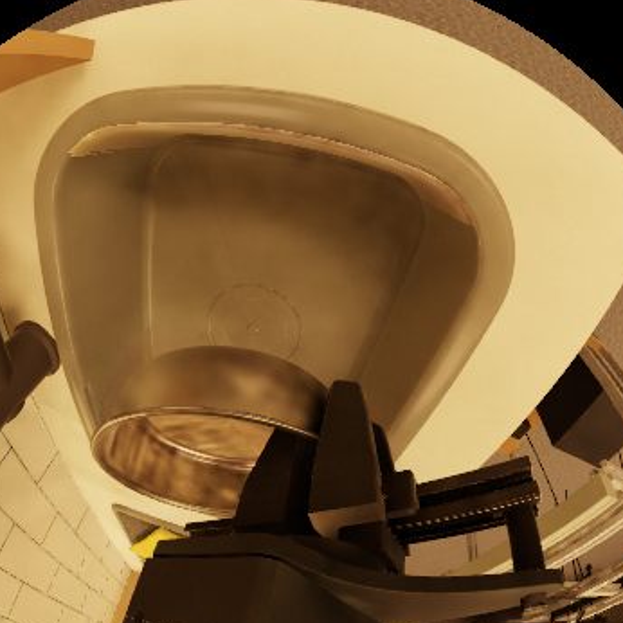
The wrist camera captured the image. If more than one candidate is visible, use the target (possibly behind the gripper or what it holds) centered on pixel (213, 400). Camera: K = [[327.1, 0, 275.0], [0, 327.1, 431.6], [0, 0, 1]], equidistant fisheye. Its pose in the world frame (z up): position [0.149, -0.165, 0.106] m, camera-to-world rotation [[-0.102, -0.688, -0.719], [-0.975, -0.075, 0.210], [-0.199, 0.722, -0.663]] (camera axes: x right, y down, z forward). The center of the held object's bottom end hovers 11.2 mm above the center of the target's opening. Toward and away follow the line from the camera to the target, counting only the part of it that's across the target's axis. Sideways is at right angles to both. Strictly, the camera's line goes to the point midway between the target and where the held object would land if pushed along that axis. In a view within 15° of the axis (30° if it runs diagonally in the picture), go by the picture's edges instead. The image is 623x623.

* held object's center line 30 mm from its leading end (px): [221, 485]
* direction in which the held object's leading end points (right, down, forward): [0.06, -0.87, 0.49]
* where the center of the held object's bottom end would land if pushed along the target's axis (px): [239, 398]
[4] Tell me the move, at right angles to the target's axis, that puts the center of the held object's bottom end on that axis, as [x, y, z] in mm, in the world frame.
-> [-1.6, 12.4, 0.0]
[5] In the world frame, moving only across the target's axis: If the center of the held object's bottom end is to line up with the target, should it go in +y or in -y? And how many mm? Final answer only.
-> +y, 12 mm
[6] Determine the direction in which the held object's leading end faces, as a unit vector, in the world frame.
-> [0.24, 0.11, -0.97]
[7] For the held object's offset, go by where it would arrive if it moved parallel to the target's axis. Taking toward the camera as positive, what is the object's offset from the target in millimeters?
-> 8 mm
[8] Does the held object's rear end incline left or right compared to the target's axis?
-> right
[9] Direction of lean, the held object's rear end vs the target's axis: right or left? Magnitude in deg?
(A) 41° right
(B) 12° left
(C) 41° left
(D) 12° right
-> D
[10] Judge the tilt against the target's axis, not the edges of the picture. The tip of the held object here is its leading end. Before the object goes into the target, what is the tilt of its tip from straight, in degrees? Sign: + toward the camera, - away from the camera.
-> +9°
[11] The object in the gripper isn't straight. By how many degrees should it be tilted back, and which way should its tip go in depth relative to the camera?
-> 9°, tip away from the camera
